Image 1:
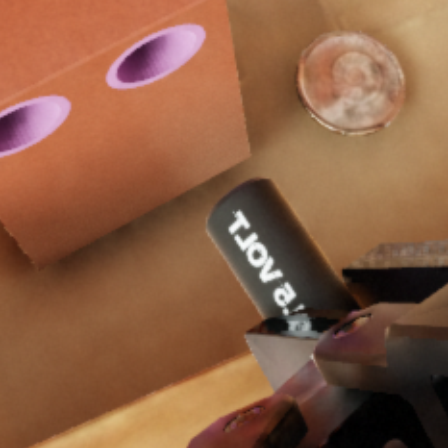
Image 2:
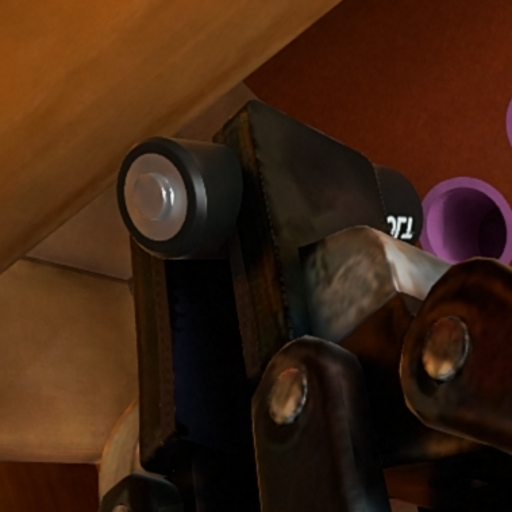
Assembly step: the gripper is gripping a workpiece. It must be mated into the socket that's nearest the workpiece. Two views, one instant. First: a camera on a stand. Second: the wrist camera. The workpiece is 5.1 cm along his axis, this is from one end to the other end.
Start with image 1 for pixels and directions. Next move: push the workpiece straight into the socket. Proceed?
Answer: Not yet. Tilt the workpiece's rear end 6 deg left, pivoting on its leading end. Then guide it straight in.
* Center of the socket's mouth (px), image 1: (156, 57)
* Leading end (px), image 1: (236, 199)
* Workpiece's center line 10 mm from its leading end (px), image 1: (274, 253)
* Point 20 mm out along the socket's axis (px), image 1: (215, 167)
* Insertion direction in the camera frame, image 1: [-0.49, -0.79, 0.36]
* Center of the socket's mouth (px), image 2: (466, 229)
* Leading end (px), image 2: (388, 210)
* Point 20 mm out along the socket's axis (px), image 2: (408, 214)
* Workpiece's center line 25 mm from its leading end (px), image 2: (283, 206)
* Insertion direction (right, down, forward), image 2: [0.53, 0.16, 0.83]
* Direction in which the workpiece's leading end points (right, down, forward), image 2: [0.57, 0.05, 0.82]
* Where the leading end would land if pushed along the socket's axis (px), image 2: (464, 230)
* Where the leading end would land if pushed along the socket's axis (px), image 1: (158, 56)
